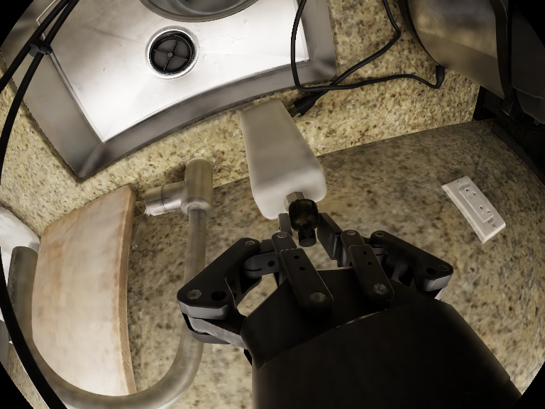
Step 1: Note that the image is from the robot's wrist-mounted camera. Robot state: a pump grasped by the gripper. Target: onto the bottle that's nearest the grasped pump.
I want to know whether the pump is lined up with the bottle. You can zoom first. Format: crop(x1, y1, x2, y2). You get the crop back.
crop(250, 160, 350, 260)
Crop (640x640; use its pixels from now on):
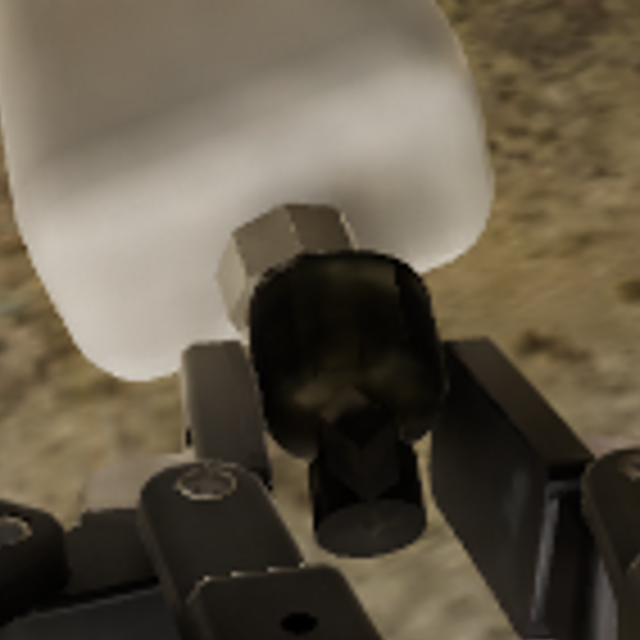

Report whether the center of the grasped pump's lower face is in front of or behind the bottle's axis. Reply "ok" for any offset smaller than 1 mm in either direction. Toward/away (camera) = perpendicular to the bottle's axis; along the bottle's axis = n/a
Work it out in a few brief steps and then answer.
Leading end at (338, 312), bottle at (303, 304)
Gap along the axis ≈ 6.2 mm
Pushed straight on, it lands at (325, 276)
Its miss has a component of 19.4 px toward the viewer
Scale that way ≈ 4.99 px/mm
Offset = 19.4 / 4.99 = 3.9 mm
Final answer: In front

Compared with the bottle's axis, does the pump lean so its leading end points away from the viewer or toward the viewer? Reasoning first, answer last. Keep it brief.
If it were straight, the pump would be seen about 51° from end-on
It's seen about 56° from end-on
Its rear end leans 56 - 51 = 5° away from the viewer, so its leading end points toward the viewer
Final answer: Toward

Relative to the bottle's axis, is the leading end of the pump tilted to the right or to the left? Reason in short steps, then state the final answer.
Leading end at (338, 312)
30 mm back along its center line: (371, 529)
If it were straight, that would be at (409, 509)
The difference has a component of 43.3 px to the left
At about 8.9 px/mm, that's 43.3 / 8.9 = 4.9 mm
Its rear end leans asin(4.9 / 30) = 9° that way, so its leading end points to the right
Final answer: Right
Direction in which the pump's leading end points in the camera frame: [-0.05, -0.81, 0.58]
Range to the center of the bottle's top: 18.0 cm
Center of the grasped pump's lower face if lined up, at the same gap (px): (316, 340)
